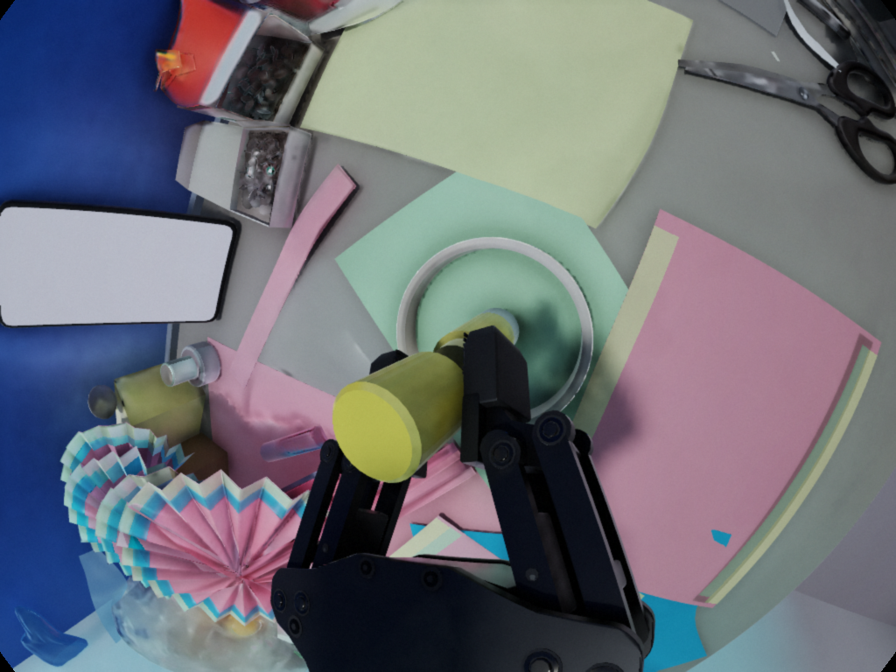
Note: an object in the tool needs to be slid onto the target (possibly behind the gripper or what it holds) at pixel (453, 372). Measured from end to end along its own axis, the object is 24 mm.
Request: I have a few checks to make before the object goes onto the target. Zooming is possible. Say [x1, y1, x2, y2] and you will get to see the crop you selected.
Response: [350, 280, 530, 460]
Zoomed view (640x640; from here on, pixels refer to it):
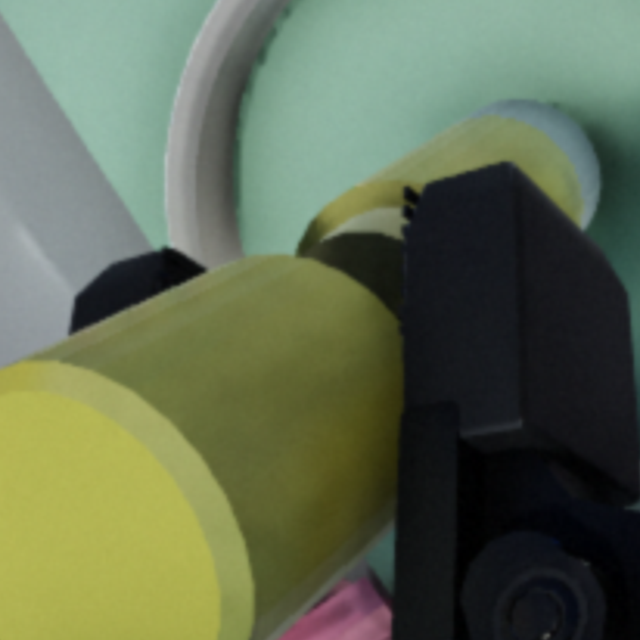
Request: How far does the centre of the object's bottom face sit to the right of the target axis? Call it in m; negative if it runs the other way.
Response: +0.0016
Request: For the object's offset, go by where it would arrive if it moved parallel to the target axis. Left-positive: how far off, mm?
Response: -1.6 mm
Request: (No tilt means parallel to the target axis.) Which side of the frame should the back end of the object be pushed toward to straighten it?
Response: Right
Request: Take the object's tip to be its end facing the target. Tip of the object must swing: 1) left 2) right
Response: 1
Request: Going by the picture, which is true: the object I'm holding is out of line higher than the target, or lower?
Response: higher
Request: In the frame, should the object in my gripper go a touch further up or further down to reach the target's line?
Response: down
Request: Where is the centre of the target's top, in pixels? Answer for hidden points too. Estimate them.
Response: [367, 328]
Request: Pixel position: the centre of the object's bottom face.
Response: [292, 406]
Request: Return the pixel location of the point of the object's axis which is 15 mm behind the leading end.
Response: [165, 493]
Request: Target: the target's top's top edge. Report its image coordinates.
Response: [368, 229]
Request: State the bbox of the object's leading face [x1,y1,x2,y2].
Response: [162, 254, 436, 549]
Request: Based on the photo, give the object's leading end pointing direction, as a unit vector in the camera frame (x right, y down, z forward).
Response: [0.45, -0.20, 0.87]
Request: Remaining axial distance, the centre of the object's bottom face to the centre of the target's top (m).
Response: 0.0219 m
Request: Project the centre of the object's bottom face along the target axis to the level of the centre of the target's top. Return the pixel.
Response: [387, 313]
